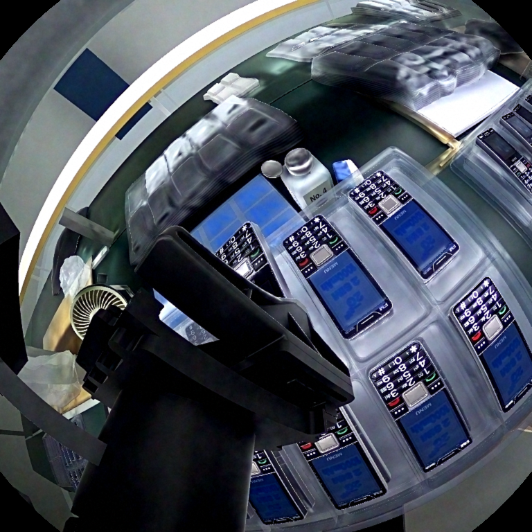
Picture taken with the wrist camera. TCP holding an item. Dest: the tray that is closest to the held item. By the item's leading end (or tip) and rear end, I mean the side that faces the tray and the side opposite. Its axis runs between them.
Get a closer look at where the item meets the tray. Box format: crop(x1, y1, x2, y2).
crop(130, 170, 460, 500)
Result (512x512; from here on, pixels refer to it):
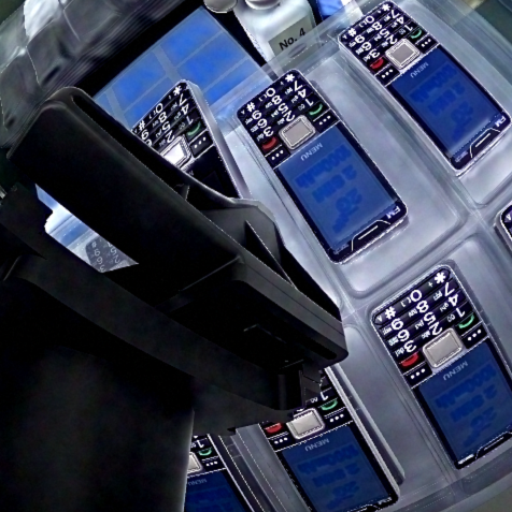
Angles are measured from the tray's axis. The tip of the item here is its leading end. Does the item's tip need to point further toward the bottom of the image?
Yes
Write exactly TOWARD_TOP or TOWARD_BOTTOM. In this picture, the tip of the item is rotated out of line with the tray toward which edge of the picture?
TOWARD_TOP
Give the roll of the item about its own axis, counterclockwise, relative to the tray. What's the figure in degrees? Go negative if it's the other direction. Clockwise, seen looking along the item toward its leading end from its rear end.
-4
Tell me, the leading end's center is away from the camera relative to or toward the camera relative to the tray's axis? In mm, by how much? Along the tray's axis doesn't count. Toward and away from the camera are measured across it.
away, 6 mm
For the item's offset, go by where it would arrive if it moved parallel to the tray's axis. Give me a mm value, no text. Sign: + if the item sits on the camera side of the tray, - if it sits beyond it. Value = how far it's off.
-6
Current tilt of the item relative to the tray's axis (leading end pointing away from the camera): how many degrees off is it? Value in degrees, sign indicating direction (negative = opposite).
-11
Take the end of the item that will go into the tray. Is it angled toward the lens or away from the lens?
Toward the lens
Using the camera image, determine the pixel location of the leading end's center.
[203, 191]
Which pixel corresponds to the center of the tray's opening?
[224, 240]
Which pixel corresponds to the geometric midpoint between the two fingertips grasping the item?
[221, 236]
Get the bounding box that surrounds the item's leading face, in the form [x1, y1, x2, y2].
[146, 86, 288, 311]
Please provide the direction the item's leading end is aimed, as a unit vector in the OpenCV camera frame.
[0.62, 0.24, 0.75]
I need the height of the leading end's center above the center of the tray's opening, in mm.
31 mm
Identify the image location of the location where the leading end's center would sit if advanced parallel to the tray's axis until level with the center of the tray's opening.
[227, 201]
